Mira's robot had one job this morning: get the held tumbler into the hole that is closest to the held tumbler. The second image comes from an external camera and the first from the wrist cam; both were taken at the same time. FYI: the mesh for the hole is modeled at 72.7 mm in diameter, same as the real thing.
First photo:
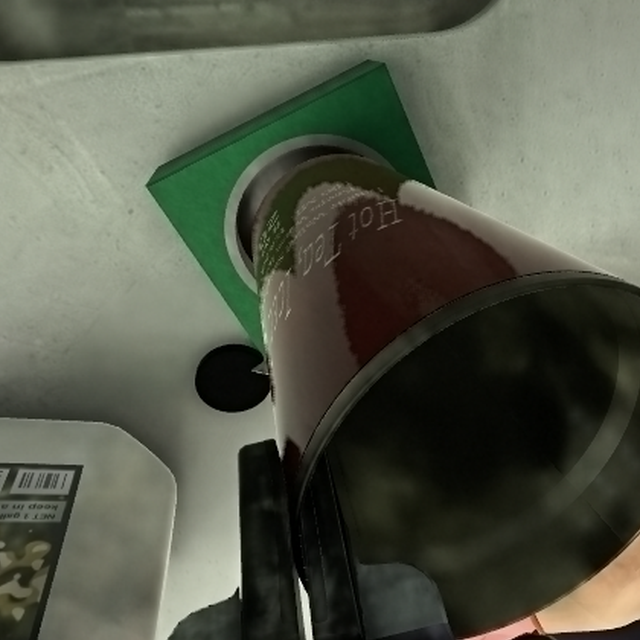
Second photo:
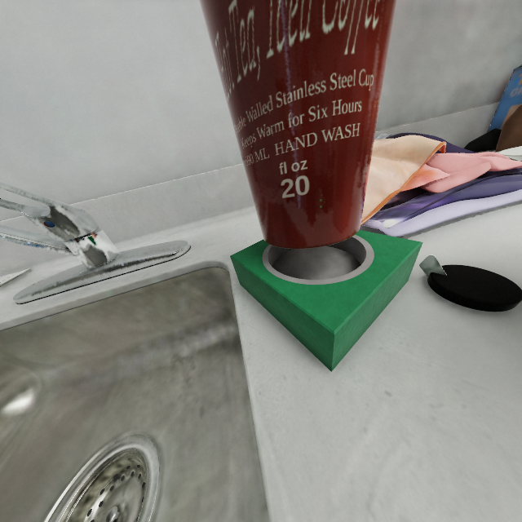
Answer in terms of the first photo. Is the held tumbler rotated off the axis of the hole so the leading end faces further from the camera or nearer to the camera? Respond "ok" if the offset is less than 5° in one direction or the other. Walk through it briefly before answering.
Leading end at x=337, y=238
50 mm back along its center line: x=374, y=288
If it were straight, that would be at x=359, y=287
The difference has a component of 7.1 px further from the camera
At about 2.71 px/mm, that's 7.1 / 2.71 = 2.6 mm
Its back end leans asin(2.6 / 50) = 3° that way, so its leading end points nearer to the camera
Answer: ok
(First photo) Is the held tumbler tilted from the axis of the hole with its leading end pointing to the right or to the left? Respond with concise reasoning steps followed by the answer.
Leading end at x=337, y=238
50 mm back along its center line: x=374, y=288
If it were straight, that would be at x=359, y=287
The difference has a component of 13.5 px to the right
At about 3.03 px/mm, that's 13.5 / 3.03 = 4.5 mm
Its back end leans asin(4.5 / 50) = 5° that way, so its leading end points to the left
Answer: Left
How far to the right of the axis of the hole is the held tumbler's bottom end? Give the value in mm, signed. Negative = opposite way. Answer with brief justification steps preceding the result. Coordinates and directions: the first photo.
Leading end at x=337, y=238, hole at x=322, y=231
Gap along the axis ≈ 15.0 mm
Pushed straight in, it lands at x=332, y=227
Its miss has a component of 10.5 px to the right
Scale that way ≈ 2.31 px/mm
Offset = 10.5 / 2.31 = 4.5 mm
Answer: 4.5
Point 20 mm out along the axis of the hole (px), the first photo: x=328, y=246
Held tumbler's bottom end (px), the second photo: x=307, y=231
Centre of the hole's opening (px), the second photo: x=312, y=249
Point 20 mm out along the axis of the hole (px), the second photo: x=311, y=226
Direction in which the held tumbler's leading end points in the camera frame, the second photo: [0.19, 0.88, 0.44]
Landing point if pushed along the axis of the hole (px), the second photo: x=308, y=247
